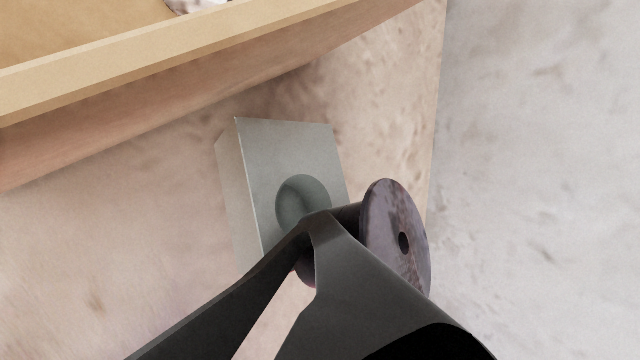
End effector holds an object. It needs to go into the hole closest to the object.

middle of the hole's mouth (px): (306, 207)
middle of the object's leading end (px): (317, 248)
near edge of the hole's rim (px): (274, 208)
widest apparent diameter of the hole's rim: 70 px
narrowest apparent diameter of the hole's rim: 57 px
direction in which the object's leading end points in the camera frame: [-0.71, 0.25, 0.66]
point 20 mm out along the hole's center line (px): (330, 202)

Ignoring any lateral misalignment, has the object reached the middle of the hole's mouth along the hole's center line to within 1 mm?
no
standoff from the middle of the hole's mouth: 9.3 mm
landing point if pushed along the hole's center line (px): (306, 247)

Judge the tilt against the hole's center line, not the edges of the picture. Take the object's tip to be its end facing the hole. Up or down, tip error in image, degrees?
Down 2.6°

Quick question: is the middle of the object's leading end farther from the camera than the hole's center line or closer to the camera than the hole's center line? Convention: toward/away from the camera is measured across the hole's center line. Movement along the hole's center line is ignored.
closer

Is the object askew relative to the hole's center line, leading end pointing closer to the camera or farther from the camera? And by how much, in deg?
closer, 7.0°
